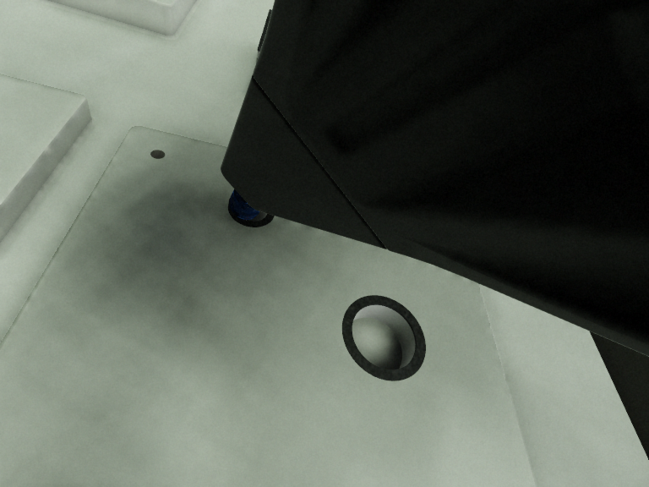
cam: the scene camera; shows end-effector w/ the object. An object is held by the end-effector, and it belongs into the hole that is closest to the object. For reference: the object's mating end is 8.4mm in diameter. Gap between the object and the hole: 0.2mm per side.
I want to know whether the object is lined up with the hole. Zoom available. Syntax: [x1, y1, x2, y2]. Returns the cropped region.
[180, 170, 280, 270]
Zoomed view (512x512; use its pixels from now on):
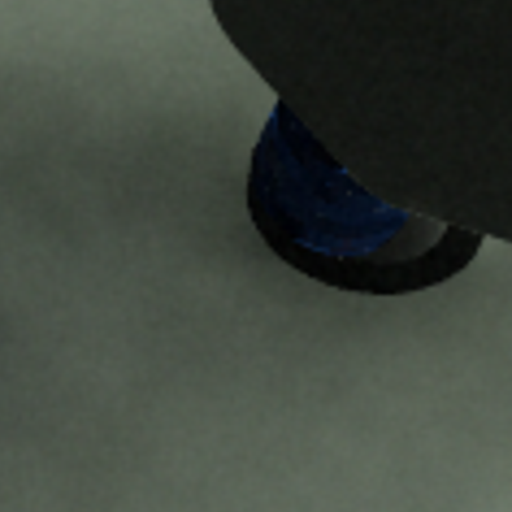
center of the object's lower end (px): (329,187)
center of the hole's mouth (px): (369,201)
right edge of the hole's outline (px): (450,217)
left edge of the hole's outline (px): (287,184)
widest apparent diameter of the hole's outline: 164 px
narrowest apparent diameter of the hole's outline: 119 px
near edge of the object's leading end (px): (313,256)
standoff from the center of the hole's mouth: 6.1 mm
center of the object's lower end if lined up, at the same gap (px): (385,123)
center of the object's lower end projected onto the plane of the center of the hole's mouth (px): (316,265)
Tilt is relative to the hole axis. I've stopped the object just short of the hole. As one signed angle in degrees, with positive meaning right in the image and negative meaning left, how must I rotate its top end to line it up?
-10°
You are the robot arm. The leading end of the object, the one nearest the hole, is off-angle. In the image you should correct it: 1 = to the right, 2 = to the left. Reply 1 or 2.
1
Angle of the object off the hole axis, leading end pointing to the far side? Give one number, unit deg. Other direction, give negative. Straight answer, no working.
11
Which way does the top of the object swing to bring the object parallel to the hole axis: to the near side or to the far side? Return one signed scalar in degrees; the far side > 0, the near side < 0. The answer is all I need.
11
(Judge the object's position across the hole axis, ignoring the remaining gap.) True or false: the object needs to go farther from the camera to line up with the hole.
True
